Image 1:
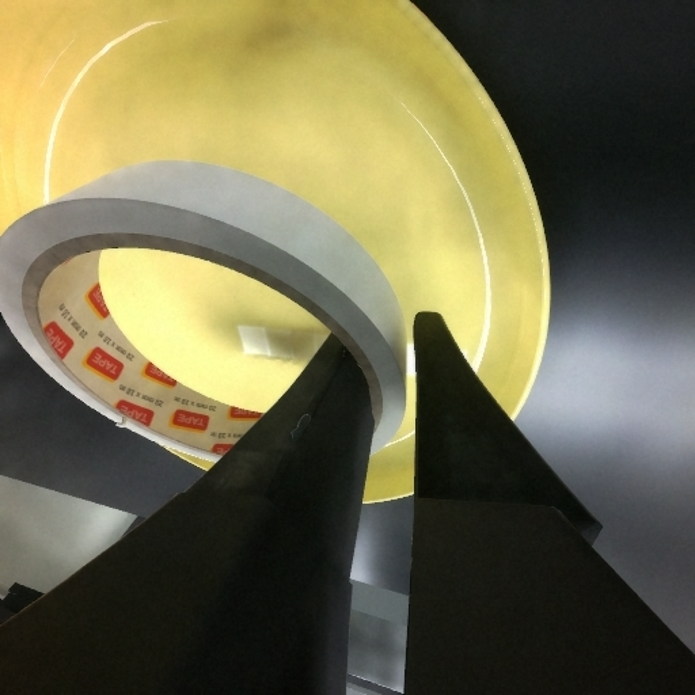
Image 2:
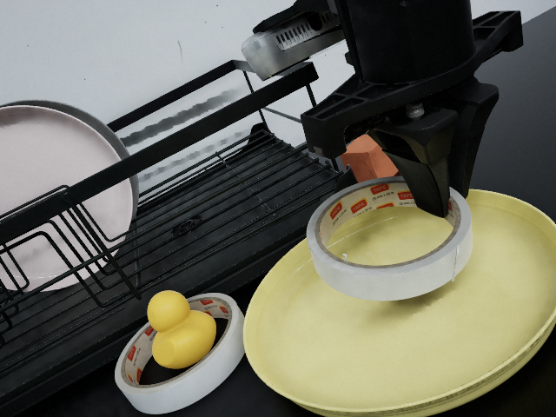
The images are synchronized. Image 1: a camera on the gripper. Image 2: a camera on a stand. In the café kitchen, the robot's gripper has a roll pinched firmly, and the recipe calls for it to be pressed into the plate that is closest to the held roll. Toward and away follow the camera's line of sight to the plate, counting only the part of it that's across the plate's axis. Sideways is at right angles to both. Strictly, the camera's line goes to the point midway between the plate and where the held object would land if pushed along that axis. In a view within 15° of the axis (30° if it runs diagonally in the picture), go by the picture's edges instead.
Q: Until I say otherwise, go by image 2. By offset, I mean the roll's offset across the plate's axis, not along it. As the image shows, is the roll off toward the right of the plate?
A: Yes
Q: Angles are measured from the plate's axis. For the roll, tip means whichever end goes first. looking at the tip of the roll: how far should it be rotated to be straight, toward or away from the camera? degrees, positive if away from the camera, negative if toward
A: -8.4°
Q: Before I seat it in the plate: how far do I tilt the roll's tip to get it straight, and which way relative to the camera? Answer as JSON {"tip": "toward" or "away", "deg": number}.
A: {"tip": "toward", "deg": 8.4}
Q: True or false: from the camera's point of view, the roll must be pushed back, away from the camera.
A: False
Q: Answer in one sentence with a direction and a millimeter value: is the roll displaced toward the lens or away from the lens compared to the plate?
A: It is displaced 13 mm away from the lens.
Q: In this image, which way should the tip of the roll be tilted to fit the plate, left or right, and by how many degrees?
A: Right, 9.1 degrees
